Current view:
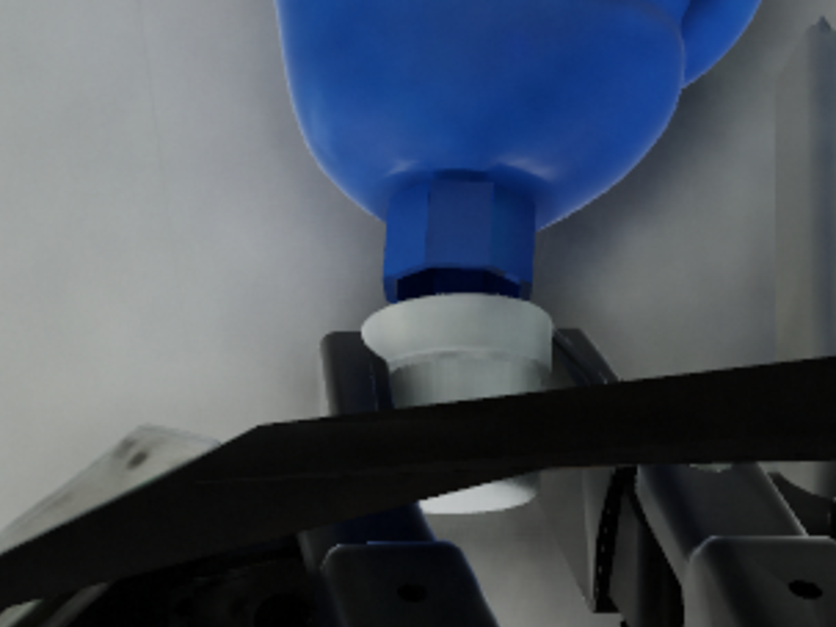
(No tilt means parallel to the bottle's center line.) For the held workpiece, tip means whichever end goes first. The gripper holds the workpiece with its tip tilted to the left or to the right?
The tip is tilted to the left.

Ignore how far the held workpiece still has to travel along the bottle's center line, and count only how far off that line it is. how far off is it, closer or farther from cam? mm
farther, 6.5 mm

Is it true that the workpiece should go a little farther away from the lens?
No

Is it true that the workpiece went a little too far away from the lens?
Yes
